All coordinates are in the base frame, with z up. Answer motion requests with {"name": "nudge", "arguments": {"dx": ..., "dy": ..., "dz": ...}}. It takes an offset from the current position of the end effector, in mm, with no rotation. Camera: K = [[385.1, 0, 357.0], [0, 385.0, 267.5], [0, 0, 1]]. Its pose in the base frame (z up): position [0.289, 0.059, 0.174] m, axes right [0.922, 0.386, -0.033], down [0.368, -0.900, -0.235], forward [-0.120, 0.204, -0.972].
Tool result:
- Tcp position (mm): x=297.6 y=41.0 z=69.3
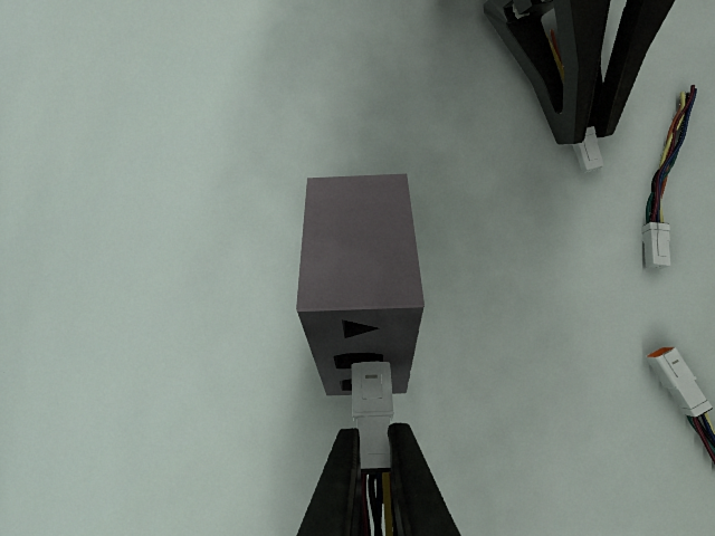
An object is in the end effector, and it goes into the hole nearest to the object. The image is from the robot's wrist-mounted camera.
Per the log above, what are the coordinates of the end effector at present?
x=297.6 y=41.0 z=69.3
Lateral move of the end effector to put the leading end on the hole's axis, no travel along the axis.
{"name": "nudge", "arguments": {"dx": -3.5, "dy": -0.2, "dz": 3.1}}
